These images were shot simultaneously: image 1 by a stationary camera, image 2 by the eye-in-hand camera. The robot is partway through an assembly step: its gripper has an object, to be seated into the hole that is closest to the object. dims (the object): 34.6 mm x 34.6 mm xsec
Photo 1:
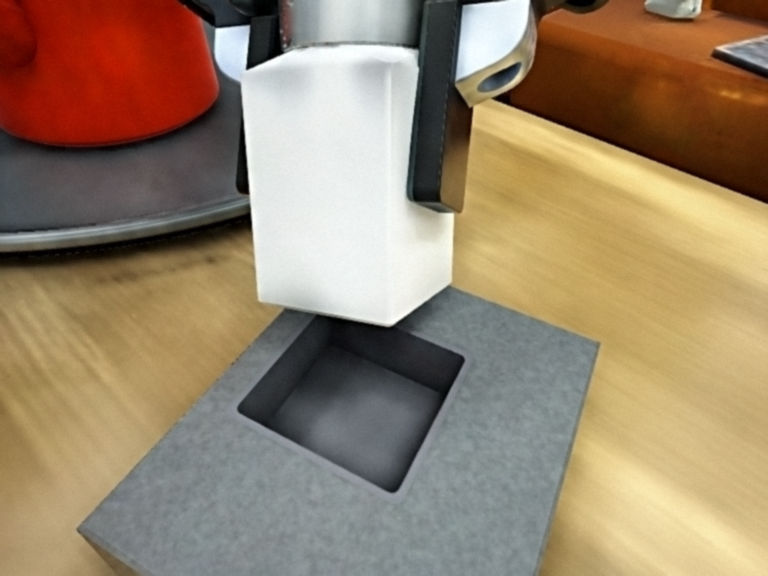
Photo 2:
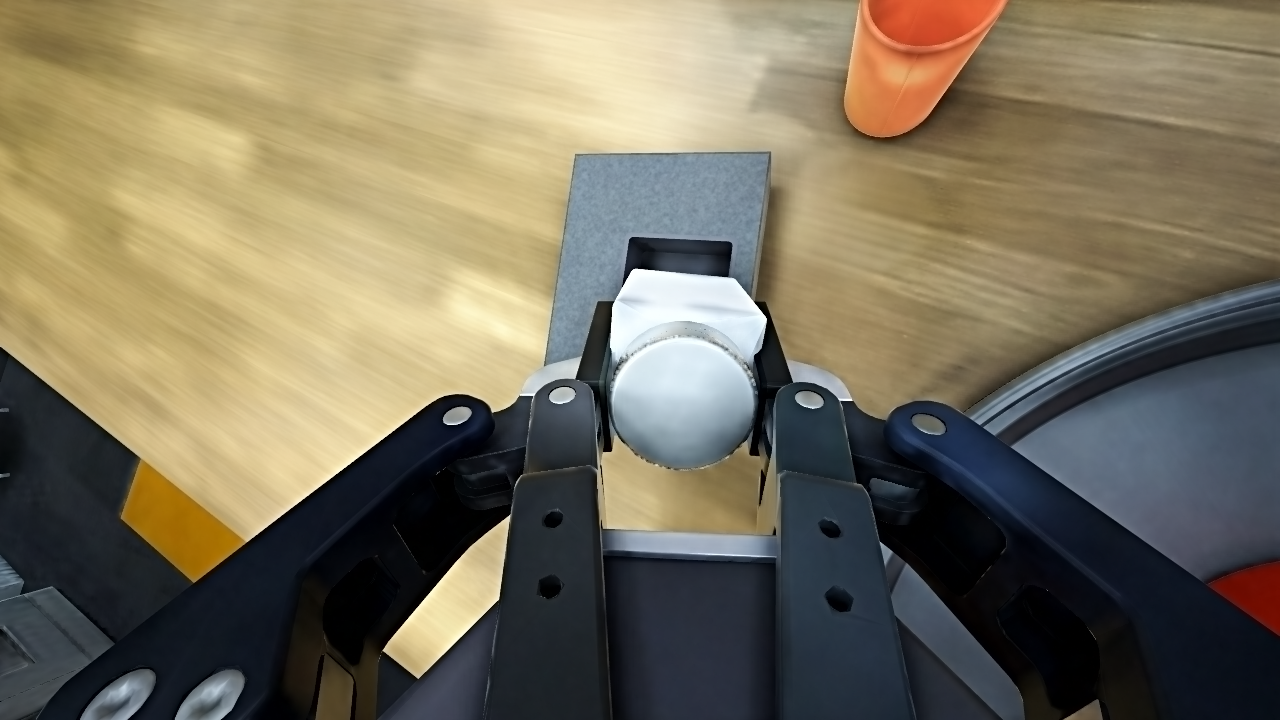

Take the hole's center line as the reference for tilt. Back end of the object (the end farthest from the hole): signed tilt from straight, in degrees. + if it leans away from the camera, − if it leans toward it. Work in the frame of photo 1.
27°
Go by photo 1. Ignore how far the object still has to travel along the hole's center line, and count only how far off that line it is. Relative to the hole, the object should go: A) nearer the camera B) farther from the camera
A
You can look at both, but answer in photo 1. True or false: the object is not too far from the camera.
False
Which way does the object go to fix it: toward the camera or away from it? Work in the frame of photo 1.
Toward the camera, 15.4 mm.
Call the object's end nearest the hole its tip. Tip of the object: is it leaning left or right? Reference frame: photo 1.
Right.
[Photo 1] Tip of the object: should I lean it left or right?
Left.
